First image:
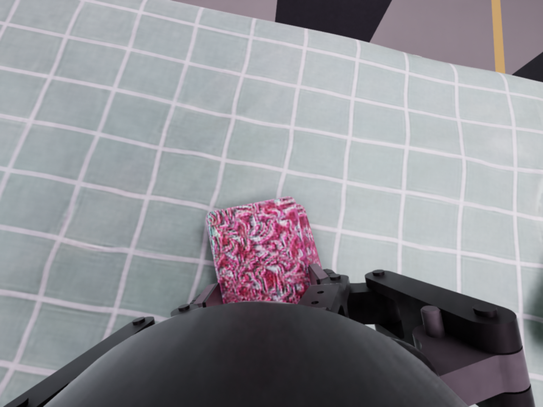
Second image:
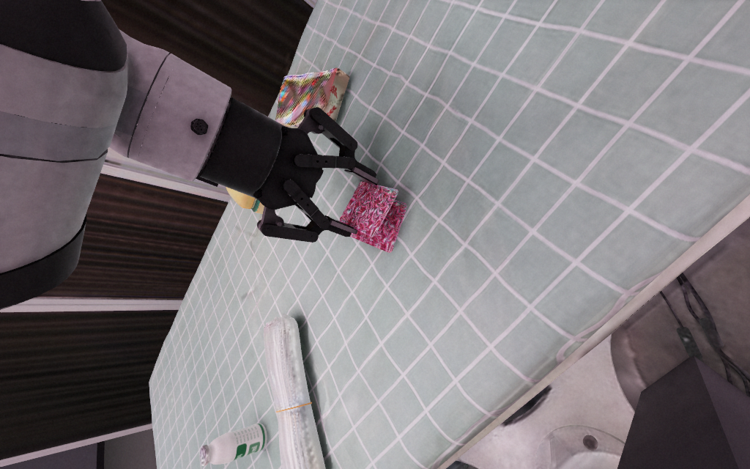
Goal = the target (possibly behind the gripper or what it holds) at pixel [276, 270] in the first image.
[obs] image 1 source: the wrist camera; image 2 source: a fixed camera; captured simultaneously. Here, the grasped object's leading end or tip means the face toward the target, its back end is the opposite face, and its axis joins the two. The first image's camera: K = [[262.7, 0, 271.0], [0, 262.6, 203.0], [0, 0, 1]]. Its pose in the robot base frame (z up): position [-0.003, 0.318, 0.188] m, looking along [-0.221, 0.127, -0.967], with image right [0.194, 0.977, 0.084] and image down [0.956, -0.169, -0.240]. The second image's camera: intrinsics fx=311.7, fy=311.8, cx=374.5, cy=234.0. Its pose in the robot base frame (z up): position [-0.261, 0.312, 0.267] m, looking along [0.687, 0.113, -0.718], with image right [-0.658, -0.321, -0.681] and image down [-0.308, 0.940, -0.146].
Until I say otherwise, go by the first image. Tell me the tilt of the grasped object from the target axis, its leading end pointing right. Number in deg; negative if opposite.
12

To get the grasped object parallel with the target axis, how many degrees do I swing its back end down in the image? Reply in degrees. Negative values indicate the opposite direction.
-15

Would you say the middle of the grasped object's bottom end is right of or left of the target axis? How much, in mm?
left, 0.1 mm

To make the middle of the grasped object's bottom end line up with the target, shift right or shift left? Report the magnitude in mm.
right, 0.1 mm
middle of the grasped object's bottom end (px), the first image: (279, 270)
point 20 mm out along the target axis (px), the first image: (279, 270)
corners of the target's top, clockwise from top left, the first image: (224, 216), (302, 202), (331, 328), (245, 349)
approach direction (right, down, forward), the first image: [-0.08, 0.24, 0.97]
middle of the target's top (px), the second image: (373, 218)
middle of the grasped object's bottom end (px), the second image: (362, 215)
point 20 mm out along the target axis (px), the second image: (361, 214)
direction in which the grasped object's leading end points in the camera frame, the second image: [0.70, 0.44, 0.57]
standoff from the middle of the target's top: 19.4 mm
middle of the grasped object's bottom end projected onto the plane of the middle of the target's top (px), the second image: (373, 218)
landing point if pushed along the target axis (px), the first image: (276, 269)

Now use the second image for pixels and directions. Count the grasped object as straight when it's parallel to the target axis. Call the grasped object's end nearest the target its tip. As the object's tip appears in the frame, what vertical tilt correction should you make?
Tip tilted up

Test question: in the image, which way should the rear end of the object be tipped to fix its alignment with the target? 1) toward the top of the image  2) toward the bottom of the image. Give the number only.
2

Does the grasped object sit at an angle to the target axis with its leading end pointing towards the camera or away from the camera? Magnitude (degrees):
towards, 11 degrees
